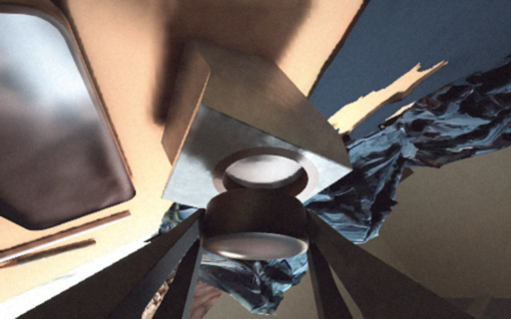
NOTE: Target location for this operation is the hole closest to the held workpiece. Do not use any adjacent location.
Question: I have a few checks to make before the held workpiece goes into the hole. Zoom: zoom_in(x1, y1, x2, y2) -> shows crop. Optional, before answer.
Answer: zoom_in(160, 130, 330, 300)
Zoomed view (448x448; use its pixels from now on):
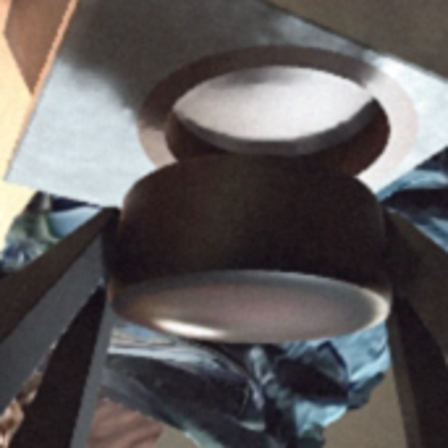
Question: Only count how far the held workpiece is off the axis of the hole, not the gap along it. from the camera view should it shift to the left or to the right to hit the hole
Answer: to the right
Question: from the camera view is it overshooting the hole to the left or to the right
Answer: to the left
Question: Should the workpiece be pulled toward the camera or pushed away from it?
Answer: pushed
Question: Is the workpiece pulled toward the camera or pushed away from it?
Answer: pulled
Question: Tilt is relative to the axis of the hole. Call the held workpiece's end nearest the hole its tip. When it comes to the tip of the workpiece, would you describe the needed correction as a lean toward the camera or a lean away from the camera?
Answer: Away
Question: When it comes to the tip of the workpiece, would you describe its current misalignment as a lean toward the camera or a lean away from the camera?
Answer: Toward
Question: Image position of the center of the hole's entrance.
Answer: (276, 140)
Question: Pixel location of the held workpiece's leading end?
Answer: (251, 214)
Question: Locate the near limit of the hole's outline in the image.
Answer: (278, 66)
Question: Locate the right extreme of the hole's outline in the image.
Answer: (388, 140)
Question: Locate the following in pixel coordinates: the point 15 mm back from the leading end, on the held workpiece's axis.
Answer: (250, 287)
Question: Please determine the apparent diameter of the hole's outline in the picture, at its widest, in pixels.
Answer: 225
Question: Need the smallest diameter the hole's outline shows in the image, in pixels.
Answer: 128
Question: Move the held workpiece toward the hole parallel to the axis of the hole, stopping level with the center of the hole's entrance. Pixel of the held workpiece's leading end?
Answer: (253, 128)
